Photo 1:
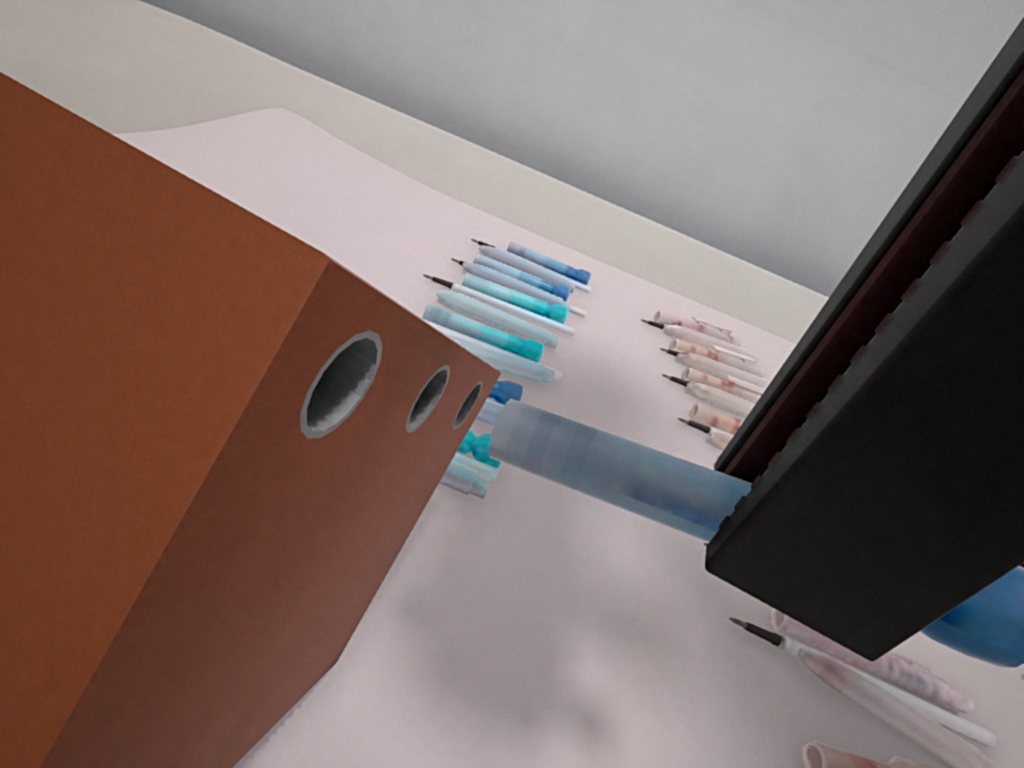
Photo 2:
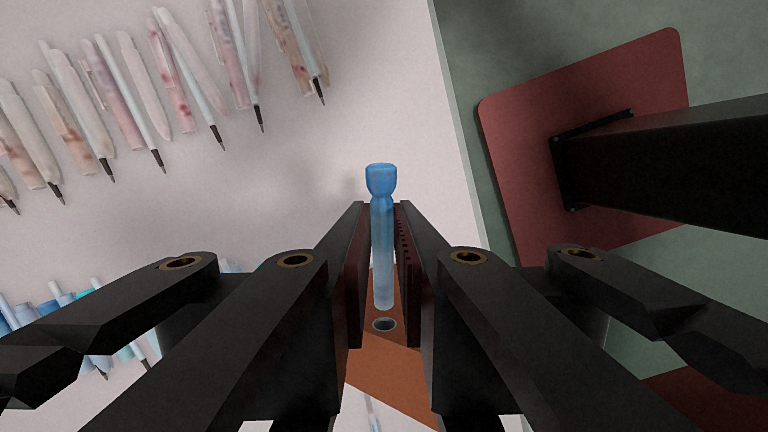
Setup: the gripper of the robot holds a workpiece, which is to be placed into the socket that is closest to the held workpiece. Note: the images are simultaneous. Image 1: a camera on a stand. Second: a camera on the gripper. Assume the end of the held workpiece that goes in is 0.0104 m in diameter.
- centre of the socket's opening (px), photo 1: (428, 398)
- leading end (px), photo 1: (502, 428)
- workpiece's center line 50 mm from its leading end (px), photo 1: (816, 544)
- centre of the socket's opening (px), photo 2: (384, 323)
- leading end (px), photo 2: (383, 303)
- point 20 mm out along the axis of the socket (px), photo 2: (383, 290)
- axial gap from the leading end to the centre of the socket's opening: 14 mm
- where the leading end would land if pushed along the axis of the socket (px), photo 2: (384, 326)
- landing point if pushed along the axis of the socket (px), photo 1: (432, 387)
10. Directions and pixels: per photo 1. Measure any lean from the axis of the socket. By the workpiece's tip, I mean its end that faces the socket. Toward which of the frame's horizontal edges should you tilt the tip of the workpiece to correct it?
Toward the top edge
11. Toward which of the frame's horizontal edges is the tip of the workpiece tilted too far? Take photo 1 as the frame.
Toward the bottom edge
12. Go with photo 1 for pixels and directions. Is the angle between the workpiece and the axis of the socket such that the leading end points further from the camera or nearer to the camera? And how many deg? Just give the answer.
further, 8°
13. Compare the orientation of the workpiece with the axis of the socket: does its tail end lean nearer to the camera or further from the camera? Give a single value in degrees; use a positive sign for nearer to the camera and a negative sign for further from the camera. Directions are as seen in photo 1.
8
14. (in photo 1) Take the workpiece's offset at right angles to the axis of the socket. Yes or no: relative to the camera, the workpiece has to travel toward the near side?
No
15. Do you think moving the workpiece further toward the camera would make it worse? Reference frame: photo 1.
Yes
